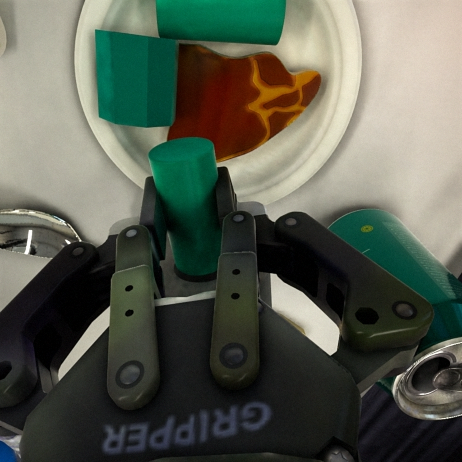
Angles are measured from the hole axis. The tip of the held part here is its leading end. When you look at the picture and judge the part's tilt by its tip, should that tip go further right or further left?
The tip should go further left.
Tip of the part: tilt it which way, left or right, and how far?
1.9° to the left
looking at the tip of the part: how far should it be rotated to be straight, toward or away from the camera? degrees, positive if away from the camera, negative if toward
-4.2°
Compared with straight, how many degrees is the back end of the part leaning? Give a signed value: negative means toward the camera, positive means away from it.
-4.2°
